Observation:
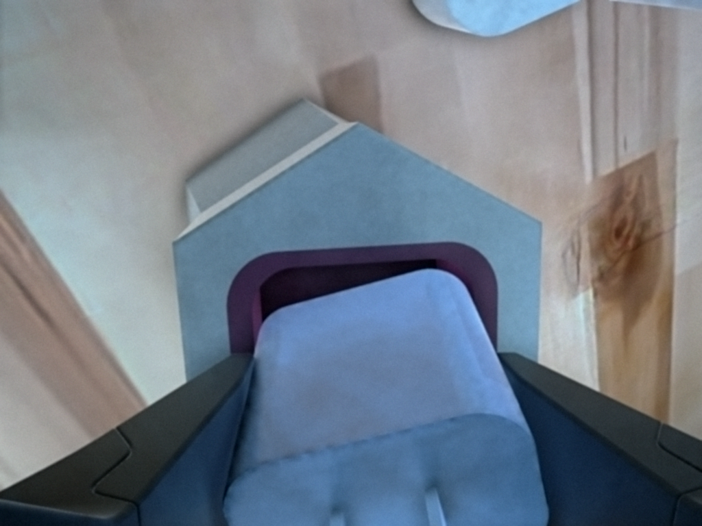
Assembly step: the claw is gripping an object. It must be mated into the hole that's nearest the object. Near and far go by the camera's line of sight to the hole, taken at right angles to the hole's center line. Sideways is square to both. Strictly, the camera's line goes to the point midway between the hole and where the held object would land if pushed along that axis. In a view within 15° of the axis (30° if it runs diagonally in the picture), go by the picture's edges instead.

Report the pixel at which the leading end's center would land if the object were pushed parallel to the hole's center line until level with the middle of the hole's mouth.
(366, 335)
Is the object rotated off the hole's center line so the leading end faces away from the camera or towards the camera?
Towards
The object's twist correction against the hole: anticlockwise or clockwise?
The twist correction is clockwise.
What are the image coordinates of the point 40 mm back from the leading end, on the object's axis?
(386, 500)
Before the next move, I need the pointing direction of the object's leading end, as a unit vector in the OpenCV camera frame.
[-0.03, -0.40, 0.91]
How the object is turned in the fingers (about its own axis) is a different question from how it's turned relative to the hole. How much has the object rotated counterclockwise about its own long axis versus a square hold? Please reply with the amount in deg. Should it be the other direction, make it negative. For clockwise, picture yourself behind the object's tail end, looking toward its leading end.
+17
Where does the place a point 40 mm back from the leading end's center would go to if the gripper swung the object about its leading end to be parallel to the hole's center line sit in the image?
(411, 449)
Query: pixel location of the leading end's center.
(370, 346)
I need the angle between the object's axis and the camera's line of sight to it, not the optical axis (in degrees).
32°
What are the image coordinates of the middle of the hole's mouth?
(366, 335)
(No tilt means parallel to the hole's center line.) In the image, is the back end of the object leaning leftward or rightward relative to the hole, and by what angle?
Leftward, 8°
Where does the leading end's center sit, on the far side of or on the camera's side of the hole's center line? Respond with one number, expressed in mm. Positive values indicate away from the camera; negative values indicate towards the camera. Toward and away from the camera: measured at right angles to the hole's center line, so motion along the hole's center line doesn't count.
0.0
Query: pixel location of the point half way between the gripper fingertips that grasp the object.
(362, 381)
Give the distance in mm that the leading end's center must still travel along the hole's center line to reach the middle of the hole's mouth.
6.6 mm
